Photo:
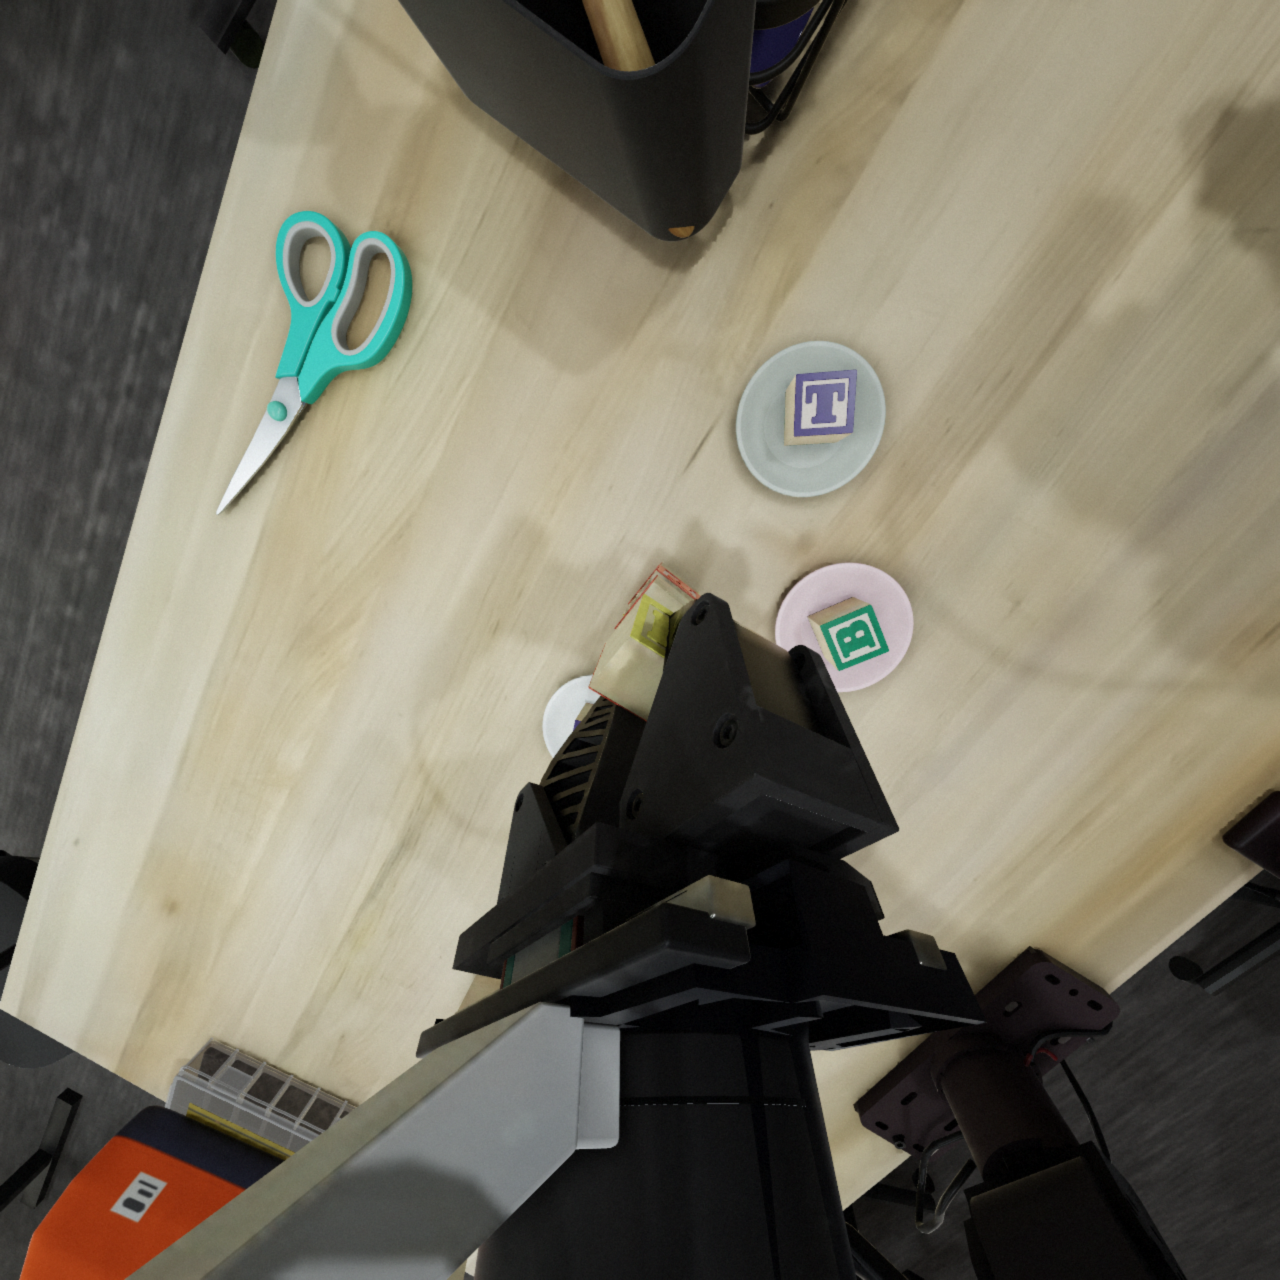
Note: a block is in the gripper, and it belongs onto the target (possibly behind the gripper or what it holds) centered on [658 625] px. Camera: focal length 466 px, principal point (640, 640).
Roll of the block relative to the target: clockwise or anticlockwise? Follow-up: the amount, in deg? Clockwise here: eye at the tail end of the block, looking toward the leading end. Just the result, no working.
Anticlockwise, 2.5°

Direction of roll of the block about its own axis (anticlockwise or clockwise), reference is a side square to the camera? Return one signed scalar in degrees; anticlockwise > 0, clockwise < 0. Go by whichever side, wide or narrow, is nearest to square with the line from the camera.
-22.4

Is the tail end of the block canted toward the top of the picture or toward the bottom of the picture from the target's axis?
Down

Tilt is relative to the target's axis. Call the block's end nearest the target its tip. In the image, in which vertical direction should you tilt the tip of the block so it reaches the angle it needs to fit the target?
Down

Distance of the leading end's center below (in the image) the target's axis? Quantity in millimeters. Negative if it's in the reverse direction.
0.0
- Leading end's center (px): (653, 638)
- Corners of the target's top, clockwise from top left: (652, 579), (704, 622), (664, 669), (613, 629)
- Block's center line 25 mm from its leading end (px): (644, 676)
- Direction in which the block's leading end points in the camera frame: [0.16, -0.56, 0.81]

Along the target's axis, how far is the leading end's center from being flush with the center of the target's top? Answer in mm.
Unclear from nearly end-on: probably 12 to 34 mm. A look from the side would settle it.
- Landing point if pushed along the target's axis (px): (658, 625)
